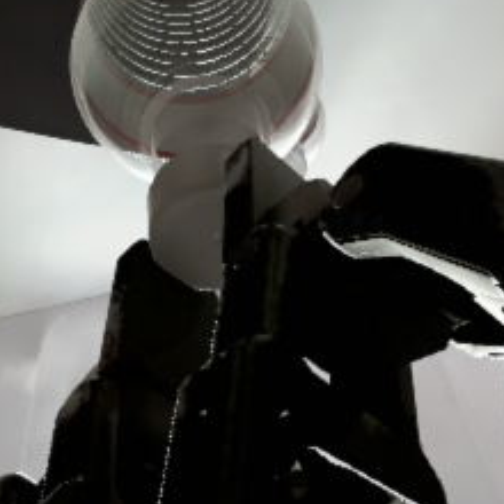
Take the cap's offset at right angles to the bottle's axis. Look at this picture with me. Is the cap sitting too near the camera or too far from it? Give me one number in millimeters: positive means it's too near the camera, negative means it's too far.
-7.1 mm

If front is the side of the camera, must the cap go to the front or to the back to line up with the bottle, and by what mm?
To the front, 7.1 mm.

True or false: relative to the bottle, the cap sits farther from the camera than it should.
True
